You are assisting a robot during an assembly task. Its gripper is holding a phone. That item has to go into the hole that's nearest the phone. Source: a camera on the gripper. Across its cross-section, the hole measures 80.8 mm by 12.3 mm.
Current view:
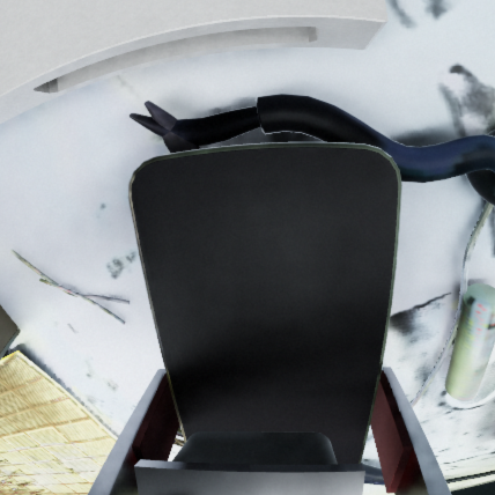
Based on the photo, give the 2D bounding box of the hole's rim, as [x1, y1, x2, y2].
[30, 26, 320, 94]

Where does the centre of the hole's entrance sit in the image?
(164, 50)

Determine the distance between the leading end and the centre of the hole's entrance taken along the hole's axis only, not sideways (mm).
31.4

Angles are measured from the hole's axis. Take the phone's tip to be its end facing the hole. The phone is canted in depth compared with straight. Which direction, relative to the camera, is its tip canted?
Toward the camera

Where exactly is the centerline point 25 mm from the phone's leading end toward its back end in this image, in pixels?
(265, 225)

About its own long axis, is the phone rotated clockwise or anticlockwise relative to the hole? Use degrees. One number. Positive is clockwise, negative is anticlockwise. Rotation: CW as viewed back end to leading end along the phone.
1

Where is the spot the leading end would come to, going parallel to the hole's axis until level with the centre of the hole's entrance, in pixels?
(250, 46)

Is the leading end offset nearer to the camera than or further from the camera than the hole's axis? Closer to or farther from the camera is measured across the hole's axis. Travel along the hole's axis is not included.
Further

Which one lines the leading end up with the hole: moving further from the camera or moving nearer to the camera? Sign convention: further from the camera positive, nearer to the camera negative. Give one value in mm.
-3.6

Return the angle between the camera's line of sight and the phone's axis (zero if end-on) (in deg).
88

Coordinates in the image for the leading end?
(259, 143)

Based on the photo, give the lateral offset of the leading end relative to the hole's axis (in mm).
23.5
